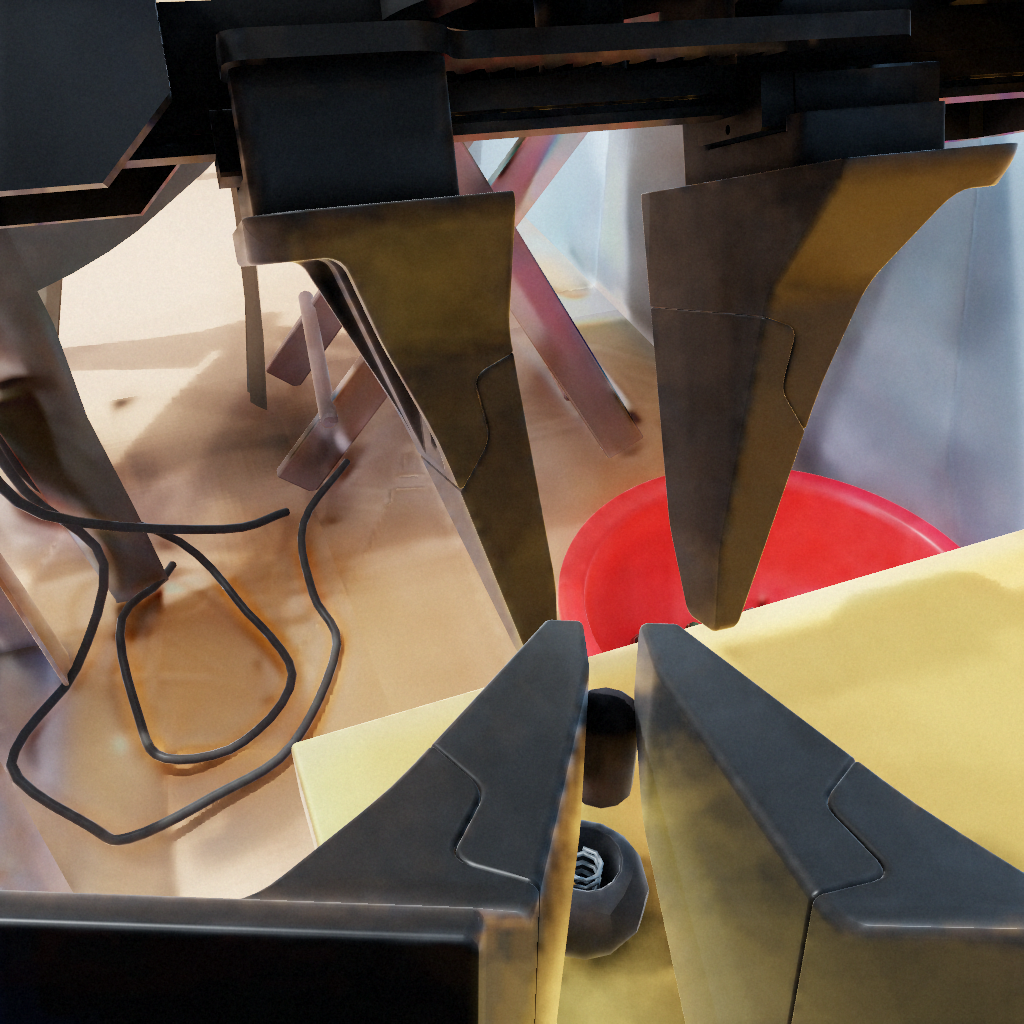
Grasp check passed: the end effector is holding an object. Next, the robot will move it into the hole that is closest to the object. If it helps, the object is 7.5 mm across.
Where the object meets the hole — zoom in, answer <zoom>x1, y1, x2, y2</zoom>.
<zoom>420, 654, 790, 1024</zoom>
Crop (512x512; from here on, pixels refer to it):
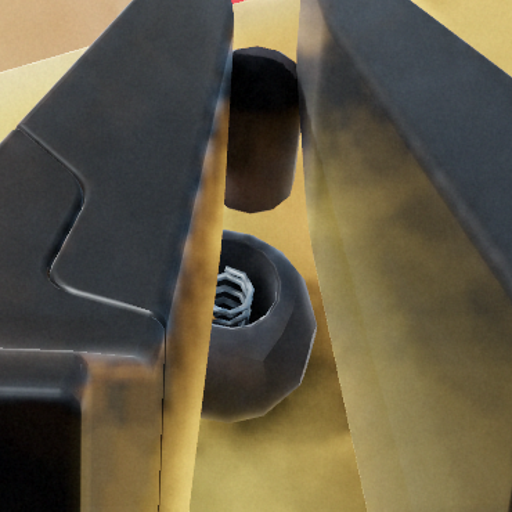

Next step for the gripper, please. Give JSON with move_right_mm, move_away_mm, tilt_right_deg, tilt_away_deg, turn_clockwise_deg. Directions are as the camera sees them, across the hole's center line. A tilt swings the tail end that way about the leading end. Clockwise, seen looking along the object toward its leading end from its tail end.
{"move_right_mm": -0.8, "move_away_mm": 2.4, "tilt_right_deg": 0, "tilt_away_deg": -4, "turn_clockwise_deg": 0}

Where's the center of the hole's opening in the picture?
(229, 282)

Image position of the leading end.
(248, 179)

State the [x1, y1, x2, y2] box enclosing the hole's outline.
[182, 240, 276, 326]

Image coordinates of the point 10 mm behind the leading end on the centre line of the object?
(256, 99)

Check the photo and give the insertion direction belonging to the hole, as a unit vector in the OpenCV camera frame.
[-0.01, 0.78, 0.62]

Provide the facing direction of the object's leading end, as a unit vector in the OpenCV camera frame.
[-0.01, 0.82, 0.57]

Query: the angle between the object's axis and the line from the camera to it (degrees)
40°

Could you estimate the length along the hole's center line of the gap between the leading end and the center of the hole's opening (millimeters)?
19.6 mm

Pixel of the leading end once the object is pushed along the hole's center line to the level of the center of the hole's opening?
(235, 305)

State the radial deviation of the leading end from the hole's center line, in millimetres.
2.5 mm
